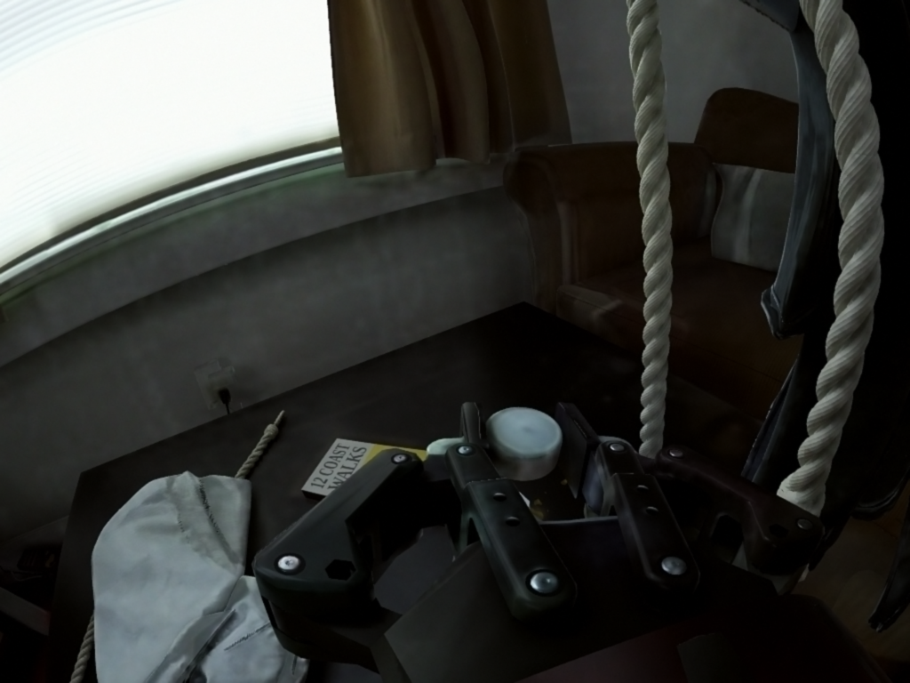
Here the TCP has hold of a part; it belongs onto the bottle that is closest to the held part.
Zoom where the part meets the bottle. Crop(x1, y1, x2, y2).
crop(430, 410, 590, 570)
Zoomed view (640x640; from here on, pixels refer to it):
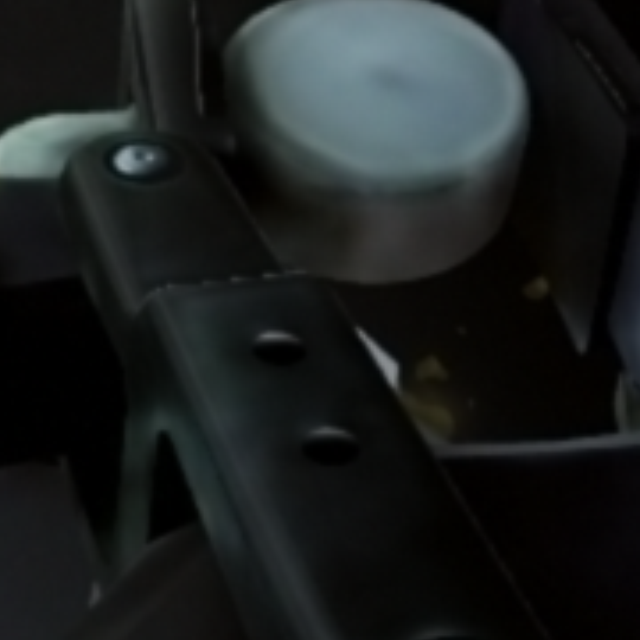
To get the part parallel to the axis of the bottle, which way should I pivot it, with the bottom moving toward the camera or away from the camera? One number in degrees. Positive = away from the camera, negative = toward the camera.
0
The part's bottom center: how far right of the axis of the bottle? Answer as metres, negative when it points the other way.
0.009
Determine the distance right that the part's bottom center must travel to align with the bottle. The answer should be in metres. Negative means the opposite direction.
-0.009
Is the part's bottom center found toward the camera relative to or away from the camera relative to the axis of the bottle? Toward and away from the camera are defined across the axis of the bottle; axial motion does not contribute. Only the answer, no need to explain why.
toward
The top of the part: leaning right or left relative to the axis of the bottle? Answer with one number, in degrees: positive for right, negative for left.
9
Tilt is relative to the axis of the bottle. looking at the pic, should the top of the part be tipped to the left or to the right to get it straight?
left
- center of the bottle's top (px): (290, 391)
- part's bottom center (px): (359, 172)
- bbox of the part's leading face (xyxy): [205, 73, 510, 285]
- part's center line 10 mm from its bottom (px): (372, 94)
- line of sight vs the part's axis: 47°
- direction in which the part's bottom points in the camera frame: [-0.03, 0.87, 0.49]
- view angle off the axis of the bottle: 39°
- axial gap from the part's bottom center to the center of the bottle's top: 0.035 m
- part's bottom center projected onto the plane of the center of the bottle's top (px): (370, 395)
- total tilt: 9°
